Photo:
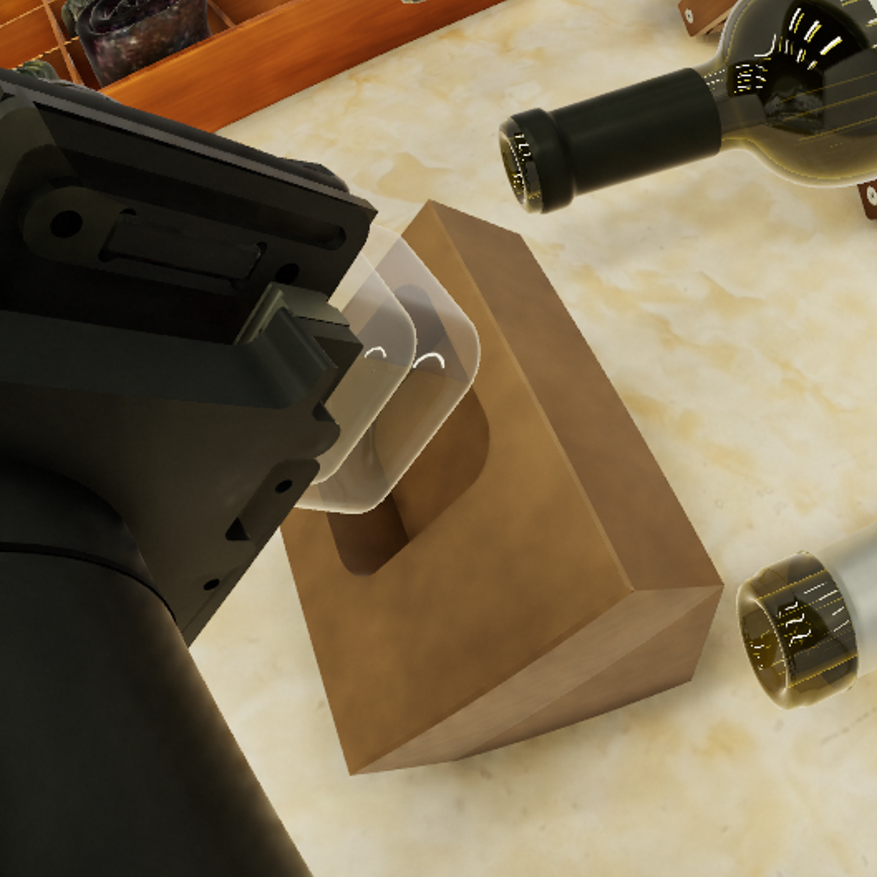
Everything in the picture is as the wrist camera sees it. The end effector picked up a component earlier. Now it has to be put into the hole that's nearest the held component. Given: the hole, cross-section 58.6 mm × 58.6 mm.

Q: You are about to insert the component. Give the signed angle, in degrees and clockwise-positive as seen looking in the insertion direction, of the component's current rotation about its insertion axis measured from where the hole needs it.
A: -10°
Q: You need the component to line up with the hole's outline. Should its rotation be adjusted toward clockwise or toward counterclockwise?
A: It should be adjusted toward clockwise.
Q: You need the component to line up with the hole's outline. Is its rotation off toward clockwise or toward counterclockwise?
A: It's off toward counterclockwise.
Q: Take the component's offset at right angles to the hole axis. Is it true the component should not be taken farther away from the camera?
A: No
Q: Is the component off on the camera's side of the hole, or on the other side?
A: the camera's side
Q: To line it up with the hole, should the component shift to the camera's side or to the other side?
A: the other side
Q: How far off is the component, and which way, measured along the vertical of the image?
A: 13.9 mm toward the top
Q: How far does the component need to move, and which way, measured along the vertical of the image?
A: 13.9 mm toward the bottom
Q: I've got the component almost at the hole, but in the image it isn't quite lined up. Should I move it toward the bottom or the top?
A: bottom
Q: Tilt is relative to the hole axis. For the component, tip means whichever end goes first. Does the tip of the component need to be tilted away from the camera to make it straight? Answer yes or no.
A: no
